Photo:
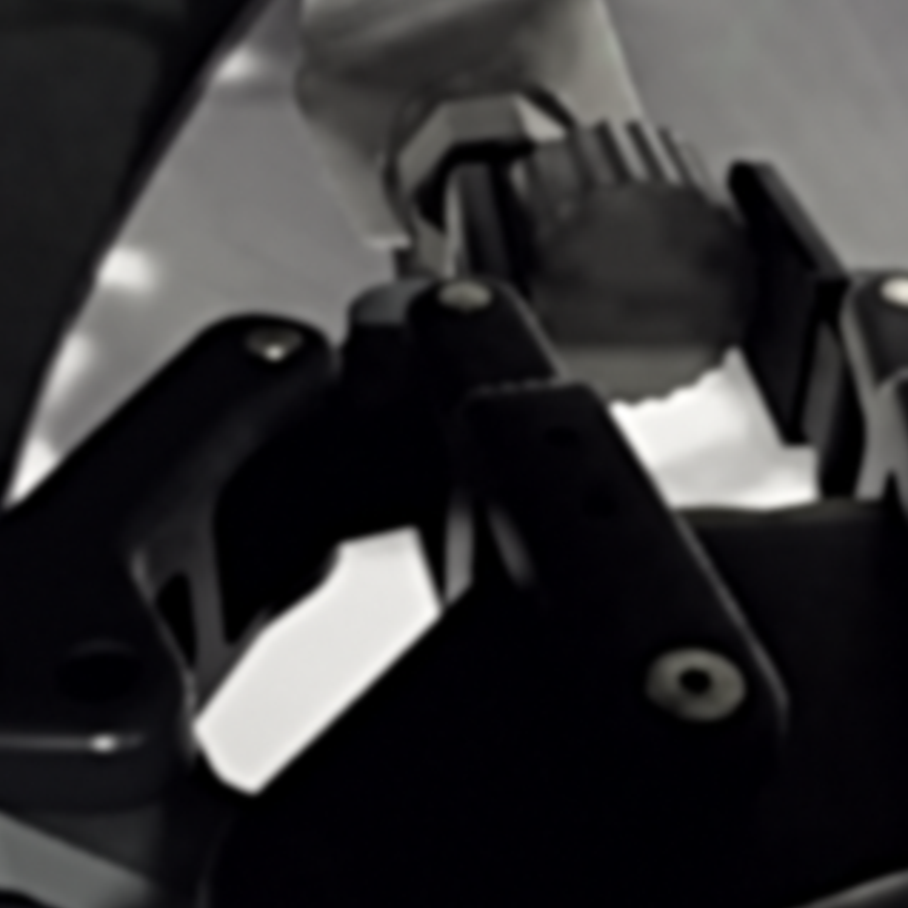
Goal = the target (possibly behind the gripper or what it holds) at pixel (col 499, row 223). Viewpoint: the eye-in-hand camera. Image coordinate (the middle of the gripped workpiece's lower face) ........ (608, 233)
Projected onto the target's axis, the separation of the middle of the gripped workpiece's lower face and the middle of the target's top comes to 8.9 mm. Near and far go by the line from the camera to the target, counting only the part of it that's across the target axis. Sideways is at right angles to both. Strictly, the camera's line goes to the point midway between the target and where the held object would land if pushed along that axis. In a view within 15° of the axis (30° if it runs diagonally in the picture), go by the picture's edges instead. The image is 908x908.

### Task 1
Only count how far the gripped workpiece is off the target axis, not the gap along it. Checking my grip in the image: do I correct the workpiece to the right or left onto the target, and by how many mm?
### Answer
Left, 13.8 mm

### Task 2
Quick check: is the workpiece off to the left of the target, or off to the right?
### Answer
It's off to the right.

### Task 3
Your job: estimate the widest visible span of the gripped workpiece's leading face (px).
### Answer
246 px

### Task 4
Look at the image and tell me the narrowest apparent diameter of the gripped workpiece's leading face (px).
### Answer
218 px

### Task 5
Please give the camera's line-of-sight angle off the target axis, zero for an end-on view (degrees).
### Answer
26 degrees

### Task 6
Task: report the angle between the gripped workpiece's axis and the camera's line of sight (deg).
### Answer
28 degrees

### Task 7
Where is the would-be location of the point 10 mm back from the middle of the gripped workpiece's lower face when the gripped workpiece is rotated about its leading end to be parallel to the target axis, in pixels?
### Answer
(622, 266)

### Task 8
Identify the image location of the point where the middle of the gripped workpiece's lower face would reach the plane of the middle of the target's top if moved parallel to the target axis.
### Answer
(597, 205)
